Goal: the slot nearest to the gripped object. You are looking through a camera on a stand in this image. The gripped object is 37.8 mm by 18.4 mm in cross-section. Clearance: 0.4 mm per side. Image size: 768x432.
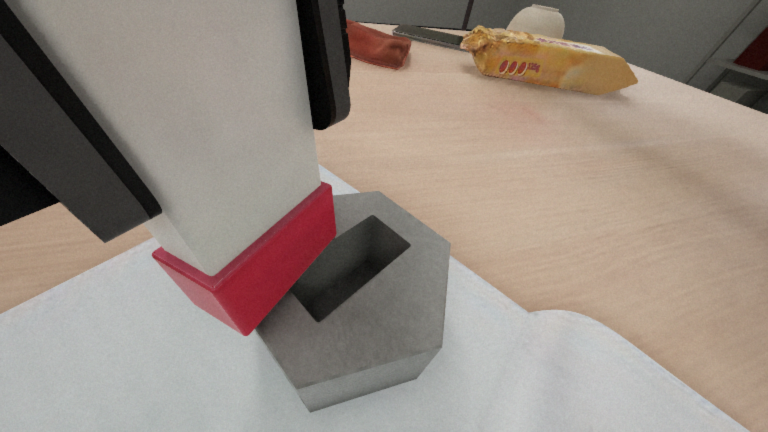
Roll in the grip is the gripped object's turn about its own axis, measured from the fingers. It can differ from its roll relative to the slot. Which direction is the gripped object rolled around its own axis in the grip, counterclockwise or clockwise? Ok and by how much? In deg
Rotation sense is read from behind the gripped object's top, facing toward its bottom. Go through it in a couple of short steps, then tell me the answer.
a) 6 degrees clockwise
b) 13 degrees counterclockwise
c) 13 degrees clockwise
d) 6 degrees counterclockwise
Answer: Across its bottom, its midline runs from x=219, y=321 to x=315, y=225
Square in the fingers, that would run from x=214, y=317 to x=319, y=227
So it's rolled about 6° counterclockwise
So: d
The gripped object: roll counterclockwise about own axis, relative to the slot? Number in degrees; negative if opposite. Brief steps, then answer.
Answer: Across its bottom, its midline runs from x=219, y=321 to x=315, y=225
Matched to the slot, that would run from x=206, y=307 to x=327, y=232
So it's rolled about 18° counterclockwise
So: 18
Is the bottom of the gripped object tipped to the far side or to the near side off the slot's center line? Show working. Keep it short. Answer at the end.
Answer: Bottom at x=275, y=265
50 mm back along its center line: x=204, y=79
If it were straight, that would be at x=215, y=86
The difference has a component of 8.0 px to the far side
At about 2.56 px/mm, that's 8.0 / 2.56 = 3.1 mm
Its top leans asin(3.1 / 50) = 4° that way, so its bottom points to the near side
So: Near side
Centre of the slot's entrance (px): x=350, y=259
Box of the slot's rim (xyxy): [277, 214, 411, 323]
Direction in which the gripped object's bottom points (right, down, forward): [-0.06, 0.73, 0.68]
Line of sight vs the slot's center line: 35 degrees
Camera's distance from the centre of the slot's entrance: 8.4 cm
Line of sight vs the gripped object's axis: 40 degrees
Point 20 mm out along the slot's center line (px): x=351, y=215
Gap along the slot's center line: 1.2 mm
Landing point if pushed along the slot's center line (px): x=275, y=267
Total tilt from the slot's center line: 4 degrees
